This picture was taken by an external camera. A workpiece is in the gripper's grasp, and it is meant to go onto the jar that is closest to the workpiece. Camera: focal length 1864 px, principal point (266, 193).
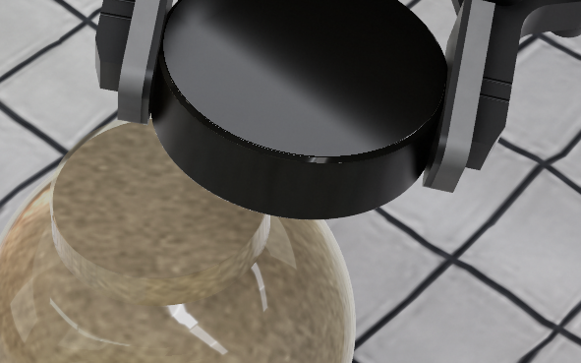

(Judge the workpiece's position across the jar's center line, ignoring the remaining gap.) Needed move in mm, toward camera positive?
-8.6 mm
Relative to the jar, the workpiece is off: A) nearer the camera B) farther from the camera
A
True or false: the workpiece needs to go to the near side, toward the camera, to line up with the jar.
False
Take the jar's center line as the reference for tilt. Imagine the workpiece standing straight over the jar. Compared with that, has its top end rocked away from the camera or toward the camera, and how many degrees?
Away from the camera, 2.6 degrees.
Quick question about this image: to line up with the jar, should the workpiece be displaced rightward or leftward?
It should be displaced leftward.
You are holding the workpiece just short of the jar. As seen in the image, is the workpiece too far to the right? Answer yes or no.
Yes
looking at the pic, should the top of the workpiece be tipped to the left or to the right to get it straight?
left
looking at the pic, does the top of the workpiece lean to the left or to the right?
right
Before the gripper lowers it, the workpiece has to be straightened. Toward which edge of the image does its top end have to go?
Left
